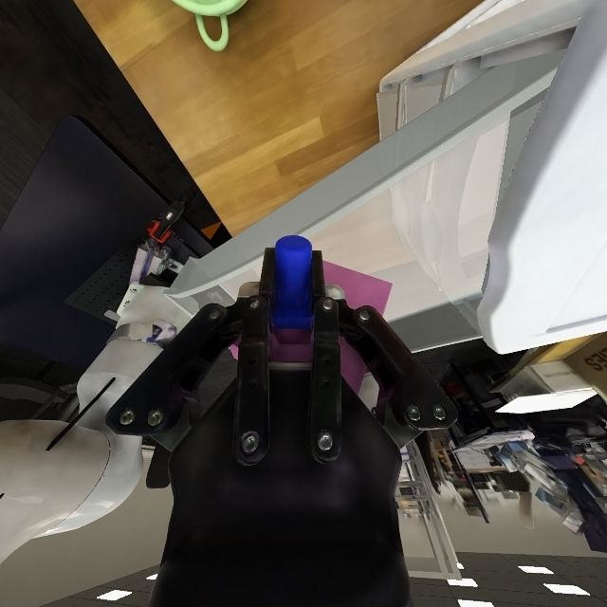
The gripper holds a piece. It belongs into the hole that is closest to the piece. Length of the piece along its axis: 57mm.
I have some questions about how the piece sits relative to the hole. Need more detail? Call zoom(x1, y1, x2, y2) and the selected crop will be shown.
zoom(160, 190, 340, 370)
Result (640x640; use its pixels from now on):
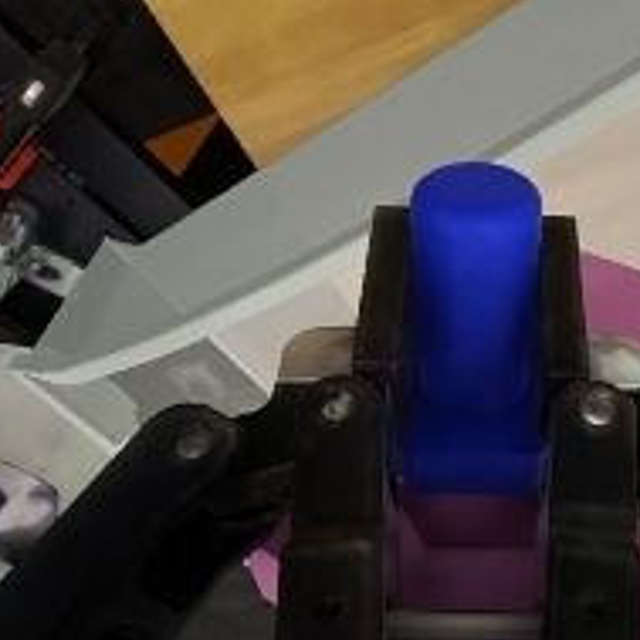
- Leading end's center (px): (473, 419)
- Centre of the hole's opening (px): (491, 461)
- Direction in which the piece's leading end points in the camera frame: [-0.05, 0.71, 0.71]
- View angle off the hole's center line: 40°
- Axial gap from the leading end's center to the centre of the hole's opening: 1.8 mm
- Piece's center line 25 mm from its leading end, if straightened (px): (475, 334)
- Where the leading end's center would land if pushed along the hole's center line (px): (473, 424)
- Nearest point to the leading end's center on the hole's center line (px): (491, 455)
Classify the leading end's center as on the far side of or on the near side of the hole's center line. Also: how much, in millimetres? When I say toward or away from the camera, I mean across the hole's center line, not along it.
10.7 mm to the far side
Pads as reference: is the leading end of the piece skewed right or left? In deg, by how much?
1° left
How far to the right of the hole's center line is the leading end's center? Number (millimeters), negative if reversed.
-4.3
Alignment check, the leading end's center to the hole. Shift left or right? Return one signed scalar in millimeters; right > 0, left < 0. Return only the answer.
+4.3
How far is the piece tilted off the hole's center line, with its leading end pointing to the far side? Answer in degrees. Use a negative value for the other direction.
0
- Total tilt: 1°
